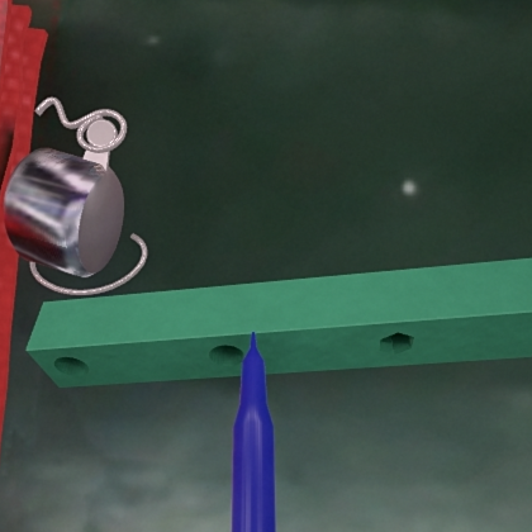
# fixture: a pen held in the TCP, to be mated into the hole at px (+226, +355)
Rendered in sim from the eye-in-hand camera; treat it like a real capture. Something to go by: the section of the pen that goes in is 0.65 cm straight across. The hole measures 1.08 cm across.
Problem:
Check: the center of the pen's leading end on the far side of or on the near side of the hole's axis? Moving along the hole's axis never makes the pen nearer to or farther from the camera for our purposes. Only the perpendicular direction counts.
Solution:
near side

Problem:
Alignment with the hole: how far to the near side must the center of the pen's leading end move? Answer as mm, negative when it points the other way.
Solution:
-16.4

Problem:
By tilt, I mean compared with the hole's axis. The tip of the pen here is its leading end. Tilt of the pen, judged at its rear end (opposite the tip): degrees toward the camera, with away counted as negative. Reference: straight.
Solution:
-12°

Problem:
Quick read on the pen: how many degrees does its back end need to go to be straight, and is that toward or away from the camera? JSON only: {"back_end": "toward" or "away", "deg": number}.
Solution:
{"back_end": "toward", "deg": 12}
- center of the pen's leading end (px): (253, 332)
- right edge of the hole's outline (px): (244, 356)
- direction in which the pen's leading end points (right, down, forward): [0.00, -0.92, 0.39]
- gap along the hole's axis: 3.6 mm
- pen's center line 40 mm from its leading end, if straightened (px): (249, 470)
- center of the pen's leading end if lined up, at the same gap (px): (226, 365)
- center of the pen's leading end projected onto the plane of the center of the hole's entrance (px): (253, 322)
